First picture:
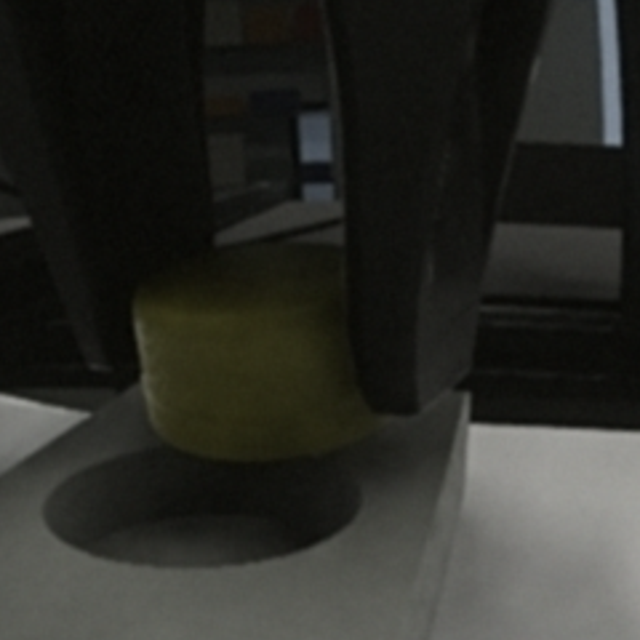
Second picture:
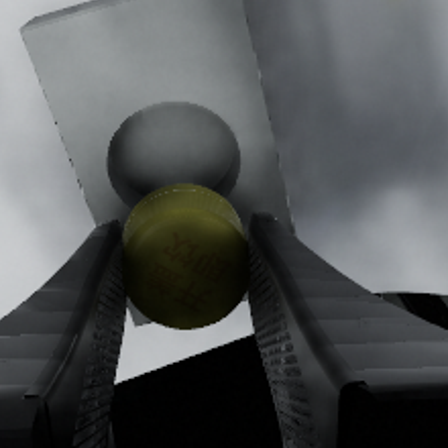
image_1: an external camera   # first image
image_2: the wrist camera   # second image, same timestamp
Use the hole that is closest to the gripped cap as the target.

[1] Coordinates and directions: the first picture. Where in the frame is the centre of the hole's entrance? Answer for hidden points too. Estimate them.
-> (201, 495)
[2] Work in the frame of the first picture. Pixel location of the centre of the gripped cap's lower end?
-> (275, 400)
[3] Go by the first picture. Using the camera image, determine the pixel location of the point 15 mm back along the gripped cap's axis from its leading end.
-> (260, 284)
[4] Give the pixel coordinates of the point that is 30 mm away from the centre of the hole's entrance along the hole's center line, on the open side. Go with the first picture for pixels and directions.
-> (184, 212)
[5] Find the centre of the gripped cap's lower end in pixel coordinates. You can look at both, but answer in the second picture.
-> (183, 240)
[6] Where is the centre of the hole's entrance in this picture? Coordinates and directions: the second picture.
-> (173, 164)
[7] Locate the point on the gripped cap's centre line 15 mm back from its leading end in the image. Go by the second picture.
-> (186, 270)
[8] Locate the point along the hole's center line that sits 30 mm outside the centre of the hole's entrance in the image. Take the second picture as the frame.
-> (179, 234)
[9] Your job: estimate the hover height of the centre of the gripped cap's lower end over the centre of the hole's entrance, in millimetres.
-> 5 mm
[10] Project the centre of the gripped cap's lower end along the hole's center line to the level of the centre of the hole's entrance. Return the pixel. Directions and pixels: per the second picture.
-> (182, 228)
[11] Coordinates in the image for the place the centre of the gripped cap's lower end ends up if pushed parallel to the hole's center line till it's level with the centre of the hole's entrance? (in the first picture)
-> (276, 440)
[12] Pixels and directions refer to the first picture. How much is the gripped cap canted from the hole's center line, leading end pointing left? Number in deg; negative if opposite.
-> -5
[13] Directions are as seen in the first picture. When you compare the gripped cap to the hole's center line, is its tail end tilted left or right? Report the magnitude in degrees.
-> Left, 5°
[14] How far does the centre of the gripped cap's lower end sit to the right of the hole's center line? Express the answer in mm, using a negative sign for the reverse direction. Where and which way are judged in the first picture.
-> 9
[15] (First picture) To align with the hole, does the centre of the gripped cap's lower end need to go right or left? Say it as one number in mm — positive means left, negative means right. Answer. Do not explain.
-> 9
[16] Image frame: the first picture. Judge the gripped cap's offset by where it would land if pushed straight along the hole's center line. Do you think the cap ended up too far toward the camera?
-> No
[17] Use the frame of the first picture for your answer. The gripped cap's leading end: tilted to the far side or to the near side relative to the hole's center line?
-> Far side
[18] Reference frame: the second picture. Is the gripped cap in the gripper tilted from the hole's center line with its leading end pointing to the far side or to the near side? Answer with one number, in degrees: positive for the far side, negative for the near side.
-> 10
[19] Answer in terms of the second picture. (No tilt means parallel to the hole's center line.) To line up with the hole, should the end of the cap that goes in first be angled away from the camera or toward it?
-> toward
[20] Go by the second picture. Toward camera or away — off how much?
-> 19 mm away from the camera.
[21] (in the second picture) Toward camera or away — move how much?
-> 19 mm toward the camera.
